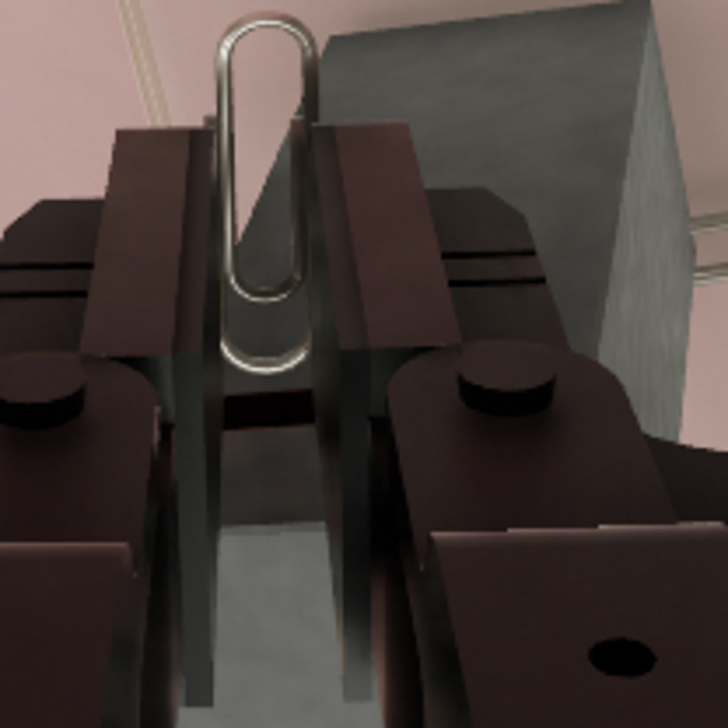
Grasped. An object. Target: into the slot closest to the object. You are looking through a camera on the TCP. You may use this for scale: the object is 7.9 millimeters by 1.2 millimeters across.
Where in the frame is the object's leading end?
[267, 373]

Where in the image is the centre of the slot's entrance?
[285, 408]

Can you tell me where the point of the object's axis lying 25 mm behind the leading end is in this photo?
[260, 59]

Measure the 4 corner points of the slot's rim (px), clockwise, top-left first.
[220, 396], [364, 385], [352, 421], [206, 431]

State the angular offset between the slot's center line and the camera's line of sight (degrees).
58°

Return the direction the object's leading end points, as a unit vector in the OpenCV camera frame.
[0.02, 0.92, 0.39]

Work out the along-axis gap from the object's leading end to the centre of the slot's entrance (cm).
0.64 cm

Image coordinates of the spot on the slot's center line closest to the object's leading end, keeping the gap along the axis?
[266, 335]

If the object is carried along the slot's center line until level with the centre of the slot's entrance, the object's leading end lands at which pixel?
[287, 447]

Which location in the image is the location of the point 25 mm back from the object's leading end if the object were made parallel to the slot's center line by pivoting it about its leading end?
[185, 63]

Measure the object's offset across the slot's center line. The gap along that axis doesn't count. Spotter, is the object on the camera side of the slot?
Yes

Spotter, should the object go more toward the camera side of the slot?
No

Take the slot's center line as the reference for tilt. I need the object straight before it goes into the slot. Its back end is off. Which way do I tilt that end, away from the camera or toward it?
Away from the camera.

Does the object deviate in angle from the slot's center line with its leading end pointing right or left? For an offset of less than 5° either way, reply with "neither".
Left

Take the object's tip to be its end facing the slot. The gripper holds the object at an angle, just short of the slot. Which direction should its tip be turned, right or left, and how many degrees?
Right, 11 degrees

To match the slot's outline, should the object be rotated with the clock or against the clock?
with

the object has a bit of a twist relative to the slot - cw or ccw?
ccw
